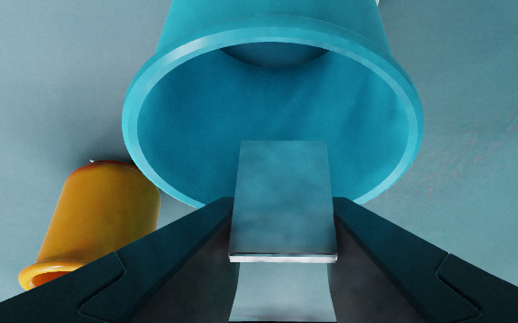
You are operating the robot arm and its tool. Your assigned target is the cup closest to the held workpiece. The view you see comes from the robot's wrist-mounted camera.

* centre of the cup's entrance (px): [273, 155]
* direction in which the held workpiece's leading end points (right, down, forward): [0.01, -0.73, 0.68]
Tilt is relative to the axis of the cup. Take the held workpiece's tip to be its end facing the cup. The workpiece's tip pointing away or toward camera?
away
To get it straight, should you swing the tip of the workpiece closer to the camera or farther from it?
closer
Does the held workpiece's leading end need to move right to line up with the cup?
no
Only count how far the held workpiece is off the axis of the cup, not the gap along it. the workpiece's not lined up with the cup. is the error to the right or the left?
to the right
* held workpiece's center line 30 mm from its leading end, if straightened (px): [284, 305]
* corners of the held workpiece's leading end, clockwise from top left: [241, 139], [326, 139], [317, 219], [248, 218]
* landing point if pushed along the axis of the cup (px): [283, 170]
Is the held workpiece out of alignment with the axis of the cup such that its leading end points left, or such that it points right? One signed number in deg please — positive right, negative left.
1
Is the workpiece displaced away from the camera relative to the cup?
Yes
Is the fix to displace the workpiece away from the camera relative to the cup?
No
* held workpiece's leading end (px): [283, 183]
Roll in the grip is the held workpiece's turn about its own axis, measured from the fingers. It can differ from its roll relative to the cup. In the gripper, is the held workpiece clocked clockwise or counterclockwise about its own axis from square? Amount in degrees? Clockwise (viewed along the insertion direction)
clockwise, 1°
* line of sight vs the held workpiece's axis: 45°
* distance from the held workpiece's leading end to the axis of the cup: 6 mm
